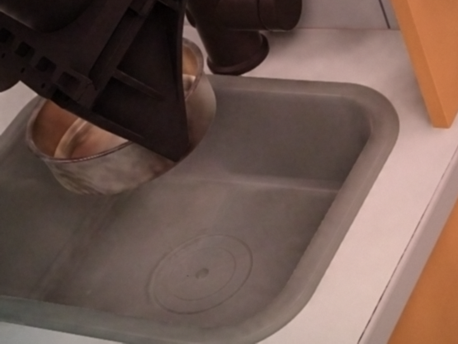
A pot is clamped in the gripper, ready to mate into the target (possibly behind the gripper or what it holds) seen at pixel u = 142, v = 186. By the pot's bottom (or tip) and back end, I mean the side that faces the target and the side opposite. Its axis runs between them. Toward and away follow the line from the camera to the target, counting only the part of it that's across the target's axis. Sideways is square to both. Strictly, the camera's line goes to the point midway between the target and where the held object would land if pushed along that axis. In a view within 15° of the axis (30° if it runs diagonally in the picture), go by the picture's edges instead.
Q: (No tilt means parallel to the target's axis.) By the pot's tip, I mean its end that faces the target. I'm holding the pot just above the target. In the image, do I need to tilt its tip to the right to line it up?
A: No

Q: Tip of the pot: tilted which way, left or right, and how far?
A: 2° to the right

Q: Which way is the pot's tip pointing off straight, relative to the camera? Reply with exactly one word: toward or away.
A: toward

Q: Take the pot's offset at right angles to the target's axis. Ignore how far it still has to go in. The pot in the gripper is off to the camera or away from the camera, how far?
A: Away from the camera, 5.2 mm.

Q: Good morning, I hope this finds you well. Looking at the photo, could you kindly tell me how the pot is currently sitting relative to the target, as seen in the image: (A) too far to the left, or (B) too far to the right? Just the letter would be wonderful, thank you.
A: B

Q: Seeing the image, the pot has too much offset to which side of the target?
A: The right

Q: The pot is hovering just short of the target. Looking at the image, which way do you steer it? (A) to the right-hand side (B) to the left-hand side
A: B
